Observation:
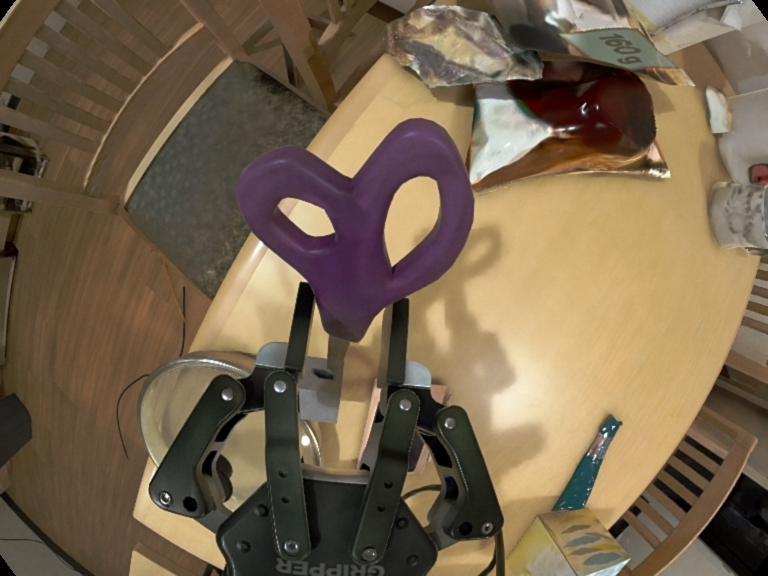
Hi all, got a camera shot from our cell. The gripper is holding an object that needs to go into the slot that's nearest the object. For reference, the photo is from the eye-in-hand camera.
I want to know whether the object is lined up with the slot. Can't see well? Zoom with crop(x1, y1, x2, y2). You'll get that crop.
crop(280, 320, 380, 420)
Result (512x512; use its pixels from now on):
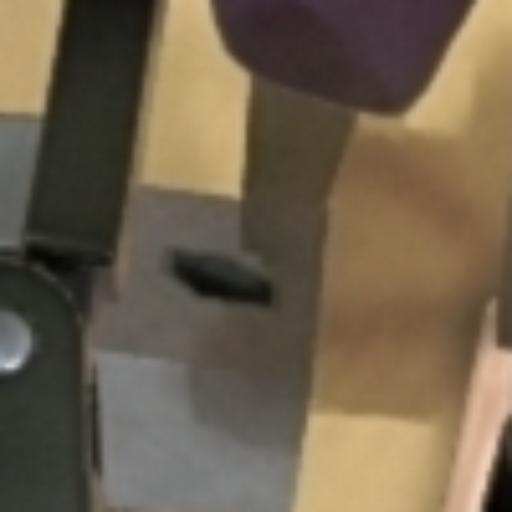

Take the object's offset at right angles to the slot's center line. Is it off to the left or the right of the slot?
right

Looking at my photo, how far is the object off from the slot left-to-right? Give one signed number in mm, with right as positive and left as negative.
+6.7 mm

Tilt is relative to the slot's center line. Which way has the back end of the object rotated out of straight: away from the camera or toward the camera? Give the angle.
Toward the camera, 17°

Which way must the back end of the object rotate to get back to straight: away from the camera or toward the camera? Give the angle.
Away from the camera, 17°

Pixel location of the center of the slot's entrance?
[221, 278]

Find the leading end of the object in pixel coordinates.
[271, 258]

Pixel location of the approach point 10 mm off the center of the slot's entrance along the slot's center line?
[224, 237]

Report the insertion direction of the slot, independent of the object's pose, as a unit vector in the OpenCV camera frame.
[-0.18, 0.75, 0.63]

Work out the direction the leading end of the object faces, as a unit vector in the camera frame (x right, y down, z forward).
[-0.19, 0.53, 0.83]

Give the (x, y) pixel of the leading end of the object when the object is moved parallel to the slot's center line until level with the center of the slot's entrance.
[269, 283]

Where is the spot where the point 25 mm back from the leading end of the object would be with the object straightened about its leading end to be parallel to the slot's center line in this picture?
[283, 145]
